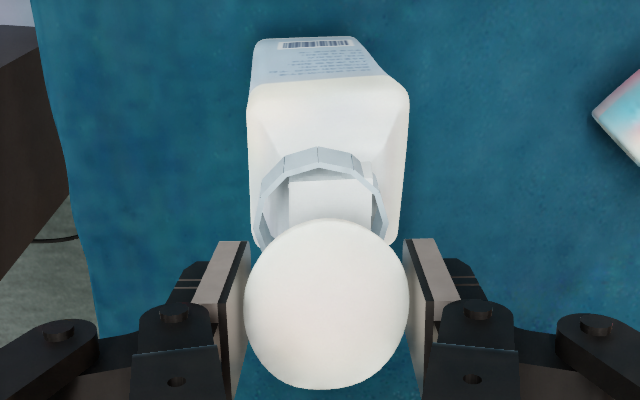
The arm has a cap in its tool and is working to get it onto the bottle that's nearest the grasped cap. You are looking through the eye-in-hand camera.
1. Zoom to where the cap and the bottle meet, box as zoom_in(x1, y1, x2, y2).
zoom_in(170, 60, 510, 400)
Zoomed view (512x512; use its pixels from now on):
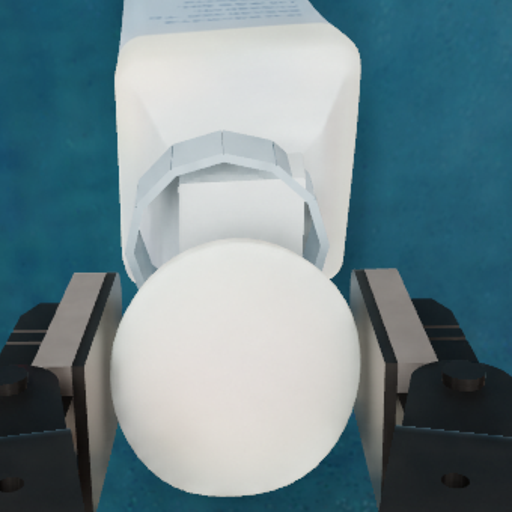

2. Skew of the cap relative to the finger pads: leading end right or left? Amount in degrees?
left, 1°

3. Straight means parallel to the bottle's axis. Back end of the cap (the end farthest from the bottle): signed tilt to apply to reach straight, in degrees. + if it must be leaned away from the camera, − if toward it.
22°

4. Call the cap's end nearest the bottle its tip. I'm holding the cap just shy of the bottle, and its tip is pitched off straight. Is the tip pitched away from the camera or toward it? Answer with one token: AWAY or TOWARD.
AWAY

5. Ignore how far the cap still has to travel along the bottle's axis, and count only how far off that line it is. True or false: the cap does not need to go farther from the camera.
True
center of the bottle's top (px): (228, 248)
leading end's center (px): (234, 358)
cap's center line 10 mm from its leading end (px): (234, 370)
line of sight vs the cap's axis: 10°
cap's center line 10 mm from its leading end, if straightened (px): (236, 395)
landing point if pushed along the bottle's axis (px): (232, 323)
